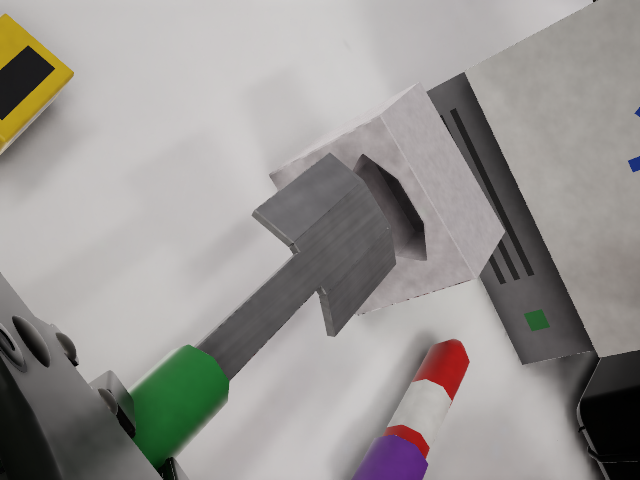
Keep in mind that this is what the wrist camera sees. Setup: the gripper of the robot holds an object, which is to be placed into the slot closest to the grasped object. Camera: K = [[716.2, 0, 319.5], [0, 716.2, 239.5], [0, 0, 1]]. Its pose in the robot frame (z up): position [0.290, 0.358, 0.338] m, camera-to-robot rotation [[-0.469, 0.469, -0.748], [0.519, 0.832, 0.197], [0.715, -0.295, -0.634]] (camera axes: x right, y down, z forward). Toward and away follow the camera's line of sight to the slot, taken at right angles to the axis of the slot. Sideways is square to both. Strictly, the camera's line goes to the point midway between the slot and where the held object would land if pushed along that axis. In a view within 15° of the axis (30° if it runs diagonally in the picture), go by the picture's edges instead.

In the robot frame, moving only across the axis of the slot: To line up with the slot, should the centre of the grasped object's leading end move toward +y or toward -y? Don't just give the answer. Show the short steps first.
Move to the right ≈ 6.7 mm, along [0.00, 0.94, 0.34]
Move away from the viewer ≈ 8.4 mm, along [0.00, 0.34, -0.94]
y: 6.7 × 0.94 + 8.4 × 0.34 = 9.2 mm
Answer: +y
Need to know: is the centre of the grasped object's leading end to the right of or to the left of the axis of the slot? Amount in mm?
6.7 mm left
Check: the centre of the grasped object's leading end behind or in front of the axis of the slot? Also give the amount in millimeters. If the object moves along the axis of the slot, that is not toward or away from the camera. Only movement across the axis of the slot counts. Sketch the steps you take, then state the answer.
Leading end at [359, 210], slot at [391, 209]
Gap along the axis ≈ 22.1 mm
Pushed straight in, it lands at [390, 179]
Its miss has a component of 22.1 px toward the viewer
Scale that way ≈ 2.63 px/mm
Offset = 22.1 / 2.63 = 8.4 mm
Answer: 8.4 mm in front
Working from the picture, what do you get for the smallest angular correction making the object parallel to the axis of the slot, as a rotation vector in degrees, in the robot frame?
[0, -1, 1]
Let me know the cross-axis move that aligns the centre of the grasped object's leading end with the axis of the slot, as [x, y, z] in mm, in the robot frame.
[0.0, 9.1, -5.6]
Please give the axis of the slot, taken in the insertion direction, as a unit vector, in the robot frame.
[-1.00, 0.00, 0.00]
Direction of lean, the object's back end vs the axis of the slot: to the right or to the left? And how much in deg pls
1 degree left
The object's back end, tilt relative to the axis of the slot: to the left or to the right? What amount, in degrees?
1 degree left
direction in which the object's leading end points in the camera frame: [0.49, -0.46, 0.74]
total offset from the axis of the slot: 10.7 mm
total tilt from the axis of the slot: 1 degree
